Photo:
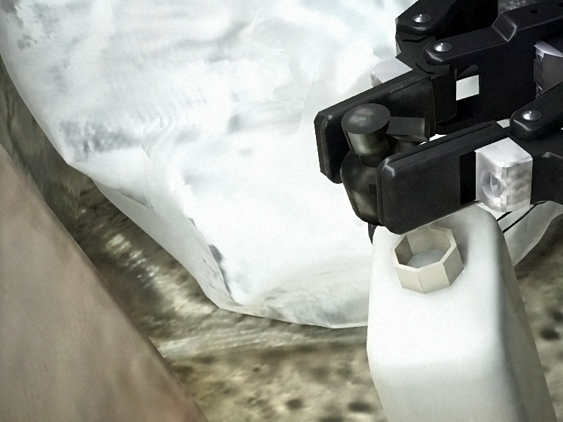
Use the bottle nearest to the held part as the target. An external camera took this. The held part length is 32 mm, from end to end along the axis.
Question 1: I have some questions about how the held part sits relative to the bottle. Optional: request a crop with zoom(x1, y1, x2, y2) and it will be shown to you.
zoom(230, 40, 500, 310)
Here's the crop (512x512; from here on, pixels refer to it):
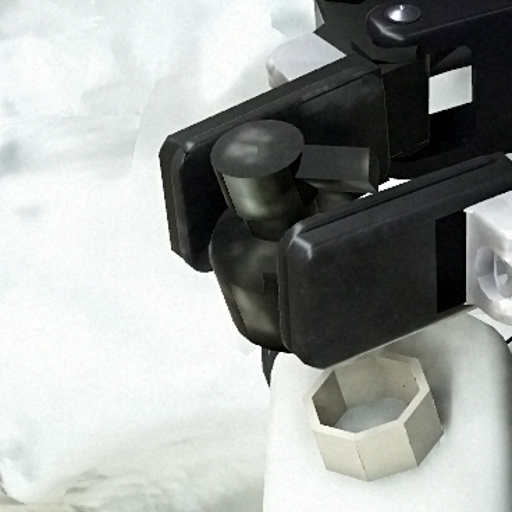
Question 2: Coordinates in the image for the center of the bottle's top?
[365, 394]
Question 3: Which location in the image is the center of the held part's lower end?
[313, 303]
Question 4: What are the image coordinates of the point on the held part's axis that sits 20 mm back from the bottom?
[276, 202]
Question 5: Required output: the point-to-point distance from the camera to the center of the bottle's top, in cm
53.7 cm
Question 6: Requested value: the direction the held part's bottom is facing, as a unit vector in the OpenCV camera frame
[0.31, 0.73, 0.61]
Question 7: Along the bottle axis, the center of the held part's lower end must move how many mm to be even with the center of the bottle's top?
13.0 mm
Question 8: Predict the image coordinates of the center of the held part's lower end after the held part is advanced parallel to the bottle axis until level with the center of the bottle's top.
[335, 366]
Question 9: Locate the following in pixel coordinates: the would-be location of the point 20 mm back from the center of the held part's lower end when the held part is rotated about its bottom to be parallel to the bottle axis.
[279, 202]
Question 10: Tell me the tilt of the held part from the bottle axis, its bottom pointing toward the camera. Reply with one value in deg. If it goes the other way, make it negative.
0.0
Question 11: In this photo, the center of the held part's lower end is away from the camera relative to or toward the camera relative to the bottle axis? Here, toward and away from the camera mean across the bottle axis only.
Away
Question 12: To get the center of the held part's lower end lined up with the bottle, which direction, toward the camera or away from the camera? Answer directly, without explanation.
Toward
